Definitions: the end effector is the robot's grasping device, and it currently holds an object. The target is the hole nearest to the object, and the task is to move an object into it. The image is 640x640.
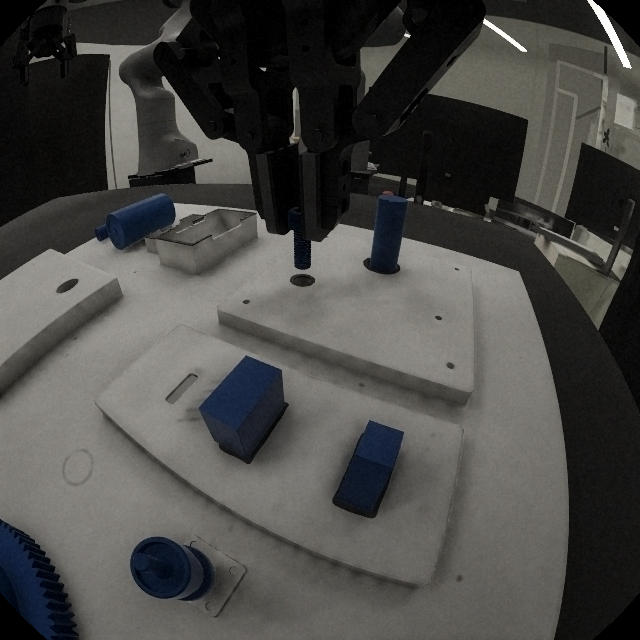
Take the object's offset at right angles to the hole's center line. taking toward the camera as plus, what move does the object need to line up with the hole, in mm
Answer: -4 mm
